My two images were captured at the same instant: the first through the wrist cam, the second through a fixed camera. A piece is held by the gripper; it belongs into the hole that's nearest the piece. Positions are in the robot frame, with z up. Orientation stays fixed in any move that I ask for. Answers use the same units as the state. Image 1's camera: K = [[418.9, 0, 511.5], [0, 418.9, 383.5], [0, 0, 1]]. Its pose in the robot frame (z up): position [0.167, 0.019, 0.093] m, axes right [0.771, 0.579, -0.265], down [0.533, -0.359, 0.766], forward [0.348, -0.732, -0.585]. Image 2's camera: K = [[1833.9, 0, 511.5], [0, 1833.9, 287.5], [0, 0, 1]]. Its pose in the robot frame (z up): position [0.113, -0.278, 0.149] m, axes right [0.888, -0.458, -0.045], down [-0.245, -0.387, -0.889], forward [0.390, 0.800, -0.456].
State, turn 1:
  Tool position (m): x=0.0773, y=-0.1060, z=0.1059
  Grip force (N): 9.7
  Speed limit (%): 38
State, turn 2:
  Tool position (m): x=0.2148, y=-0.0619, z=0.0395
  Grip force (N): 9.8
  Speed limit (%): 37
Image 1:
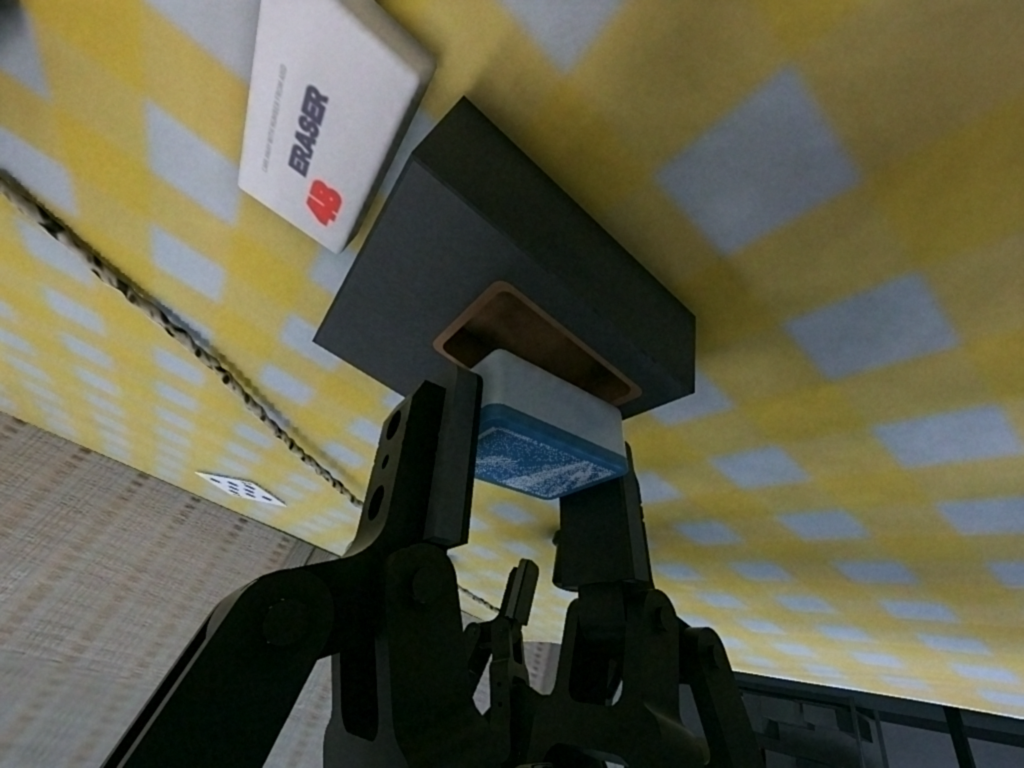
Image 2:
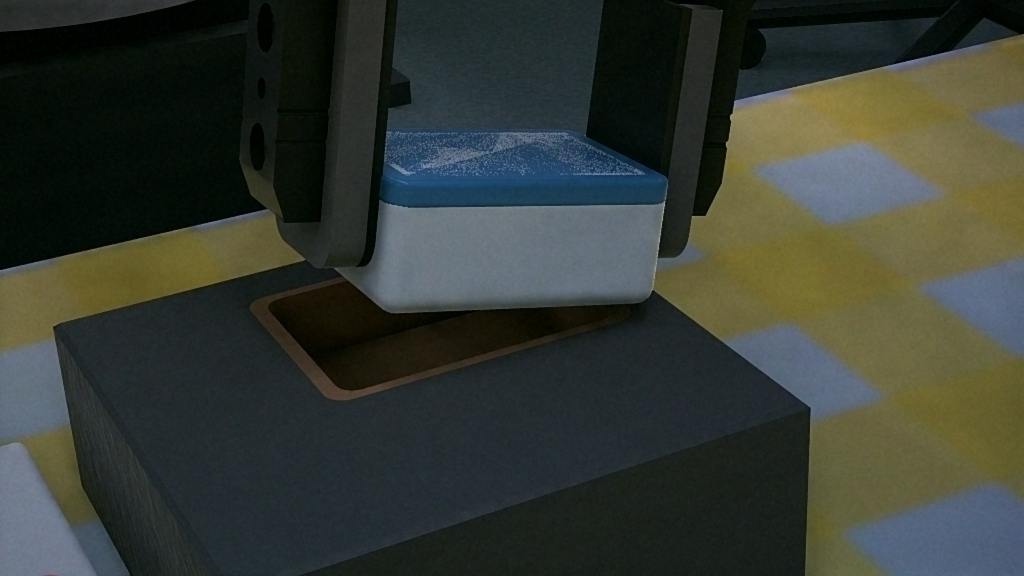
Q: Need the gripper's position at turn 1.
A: x=0.0773, y=-0.1060, z=0.1059

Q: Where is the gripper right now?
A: x=0.2148, y=-0.0619, z=0.0395

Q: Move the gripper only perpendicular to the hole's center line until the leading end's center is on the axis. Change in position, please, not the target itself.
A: x=-0.0042, y=0.0056, z=0.0000

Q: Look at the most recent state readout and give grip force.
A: 9.8 N
